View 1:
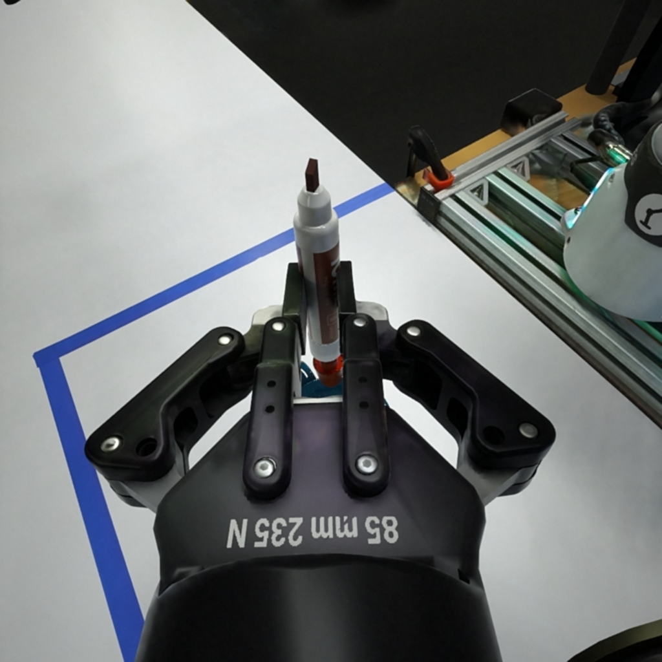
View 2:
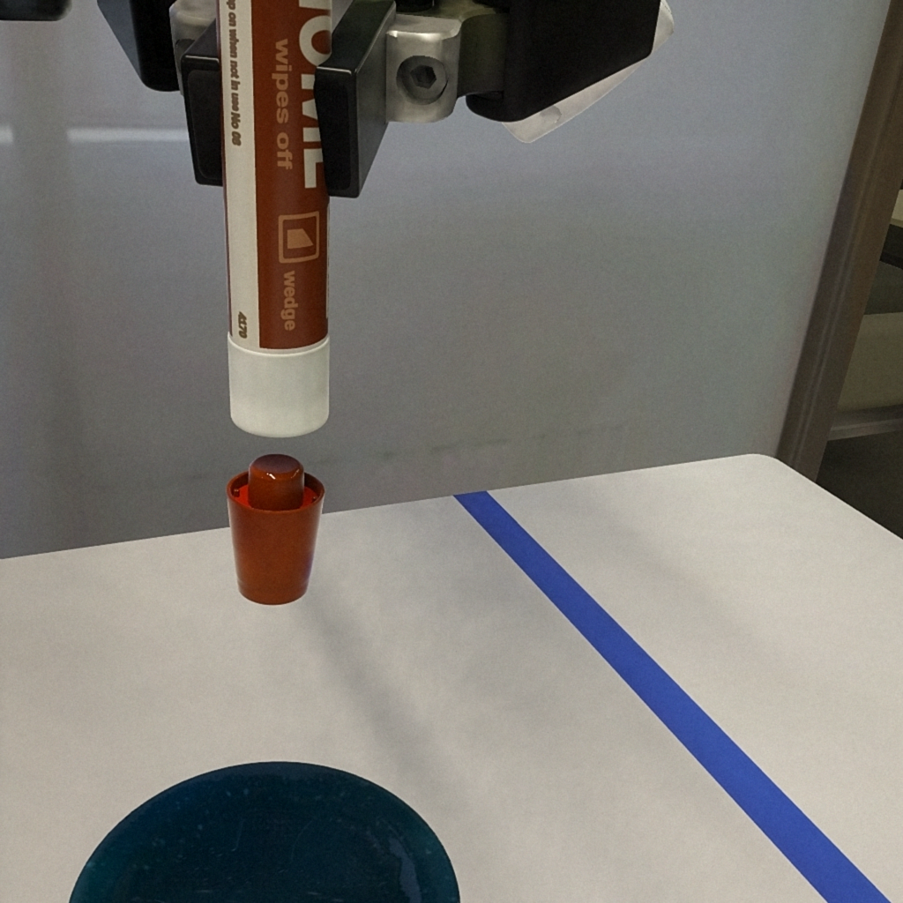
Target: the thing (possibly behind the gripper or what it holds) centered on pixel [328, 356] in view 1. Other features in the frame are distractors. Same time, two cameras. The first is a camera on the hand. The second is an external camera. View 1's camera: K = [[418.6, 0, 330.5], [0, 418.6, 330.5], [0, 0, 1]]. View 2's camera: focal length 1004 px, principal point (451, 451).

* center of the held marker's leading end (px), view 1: (326, 348)
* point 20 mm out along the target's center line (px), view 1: (325, 339)
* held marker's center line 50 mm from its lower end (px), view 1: (321, 288)
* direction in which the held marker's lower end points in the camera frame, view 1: [0.04, 0.57, 0.82]
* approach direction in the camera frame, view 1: [0.05, 0.51, 0.86]
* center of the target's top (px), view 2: (276, 463)
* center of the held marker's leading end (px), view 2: (280, 415)
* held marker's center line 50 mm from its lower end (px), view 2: (276, 144)
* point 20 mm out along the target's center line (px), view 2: (279, 366)
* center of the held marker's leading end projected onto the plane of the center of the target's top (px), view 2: (278, 463)
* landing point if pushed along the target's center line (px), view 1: (327, 356)
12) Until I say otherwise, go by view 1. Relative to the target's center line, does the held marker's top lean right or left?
right
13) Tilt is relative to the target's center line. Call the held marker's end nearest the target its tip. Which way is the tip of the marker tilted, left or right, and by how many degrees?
Left, 1.6 degrees
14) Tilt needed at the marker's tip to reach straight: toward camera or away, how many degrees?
Away, 3.7°
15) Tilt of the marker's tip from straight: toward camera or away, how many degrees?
Toward, 3.7°
